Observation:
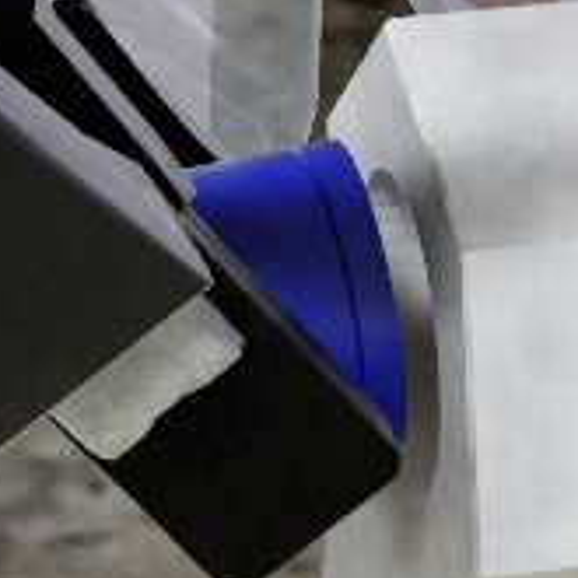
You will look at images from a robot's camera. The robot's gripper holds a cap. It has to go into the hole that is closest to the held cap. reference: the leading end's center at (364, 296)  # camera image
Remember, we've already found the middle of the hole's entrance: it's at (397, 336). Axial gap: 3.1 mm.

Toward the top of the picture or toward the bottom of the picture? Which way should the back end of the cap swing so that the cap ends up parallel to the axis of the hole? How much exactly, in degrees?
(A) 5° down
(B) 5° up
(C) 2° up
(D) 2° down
B

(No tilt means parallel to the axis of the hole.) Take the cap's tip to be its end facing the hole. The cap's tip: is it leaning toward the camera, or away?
toward

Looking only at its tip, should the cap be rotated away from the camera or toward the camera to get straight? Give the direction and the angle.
Away from the camera, 2°

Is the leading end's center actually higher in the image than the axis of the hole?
Yes

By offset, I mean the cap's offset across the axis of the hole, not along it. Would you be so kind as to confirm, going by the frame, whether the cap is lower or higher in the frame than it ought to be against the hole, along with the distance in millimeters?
Higher, 4 mm

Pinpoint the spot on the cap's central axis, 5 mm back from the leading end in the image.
(314, 306)

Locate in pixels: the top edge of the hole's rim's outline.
(378, 168)

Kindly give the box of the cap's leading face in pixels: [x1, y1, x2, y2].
[322, 138, 407, 452]

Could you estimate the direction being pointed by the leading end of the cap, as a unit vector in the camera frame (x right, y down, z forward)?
[0.95, -0.20, 0.24]

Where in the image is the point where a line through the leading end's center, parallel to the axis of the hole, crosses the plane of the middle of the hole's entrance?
(394, 293)
